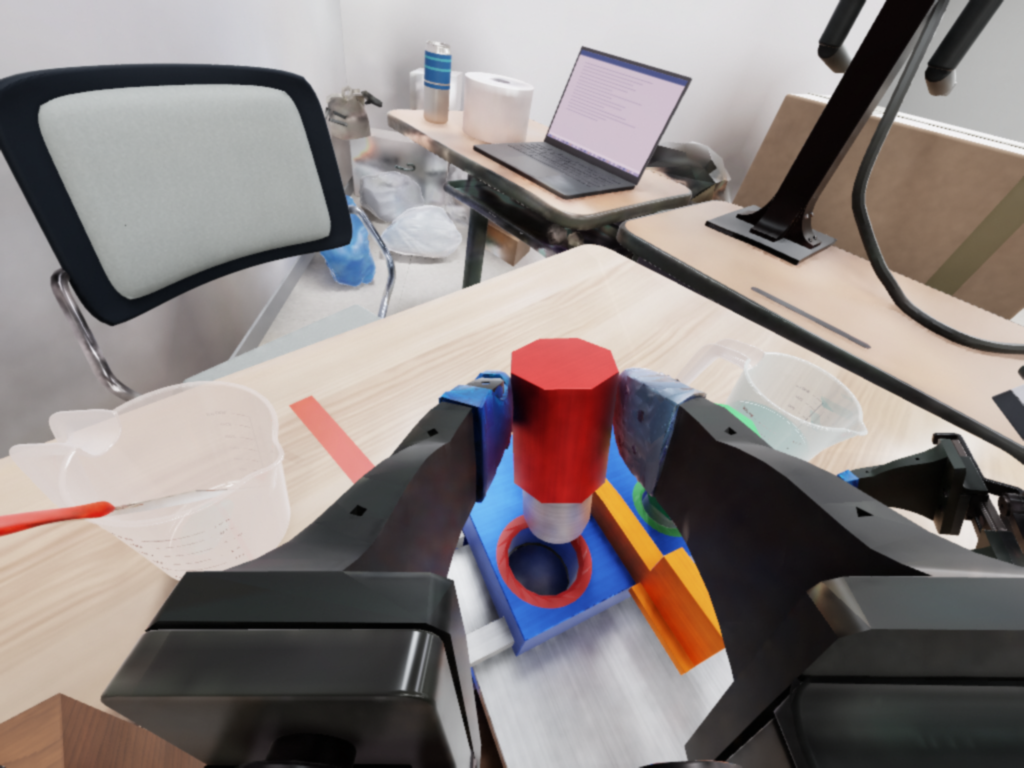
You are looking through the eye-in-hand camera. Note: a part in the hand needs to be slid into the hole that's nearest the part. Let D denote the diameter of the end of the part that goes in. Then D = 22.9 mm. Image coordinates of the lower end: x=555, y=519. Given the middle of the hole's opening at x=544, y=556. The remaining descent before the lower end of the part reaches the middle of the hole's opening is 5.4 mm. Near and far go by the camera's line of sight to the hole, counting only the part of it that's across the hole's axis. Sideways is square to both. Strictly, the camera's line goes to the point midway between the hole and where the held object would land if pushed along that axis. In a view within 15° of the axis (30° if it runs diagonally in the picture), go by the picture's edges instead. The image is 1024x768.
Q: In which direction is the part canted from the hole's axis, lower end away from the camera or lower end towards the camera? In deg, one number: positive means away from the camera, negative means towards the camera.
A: -5
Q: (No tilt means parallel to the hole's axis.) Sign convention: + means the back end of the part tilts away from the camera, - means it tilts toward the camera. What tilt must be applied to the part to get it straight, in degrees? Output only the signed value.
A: -5
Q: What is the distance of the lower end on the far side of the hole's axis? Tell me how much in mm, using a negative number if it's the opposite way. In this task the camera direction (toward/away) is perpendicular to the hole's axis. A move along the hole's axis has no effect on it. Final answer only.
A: 11.3
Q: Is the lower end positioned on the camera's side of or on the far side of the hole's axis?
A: Far side
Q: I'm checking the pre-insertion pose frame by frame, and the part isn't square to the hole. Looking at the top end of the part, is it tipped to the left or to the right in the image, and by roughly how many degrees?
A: To the left, about 14°
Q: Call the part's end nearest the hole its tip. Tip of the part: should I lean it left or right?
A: Left.
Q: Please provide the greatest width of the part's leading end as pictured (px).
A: 61 px
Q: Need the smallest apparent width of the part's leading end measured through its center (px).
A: 48 px
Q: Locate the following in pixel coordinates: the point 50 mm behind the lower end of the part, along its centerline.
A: x=561, y=401
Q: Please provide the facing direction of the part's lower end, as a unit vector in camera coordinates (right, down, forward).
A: [0.03, 0.84, 0.53]
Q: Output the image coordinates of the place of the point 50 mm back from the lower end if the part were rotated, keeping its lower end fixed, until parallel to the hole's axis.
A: x=597, y=425
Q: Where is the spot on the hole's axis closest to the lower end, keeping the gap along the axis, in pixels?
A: x=548, y=548
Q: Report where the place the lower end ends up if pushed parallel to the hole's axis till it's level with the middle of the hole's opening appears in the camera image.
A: x=552, y=527
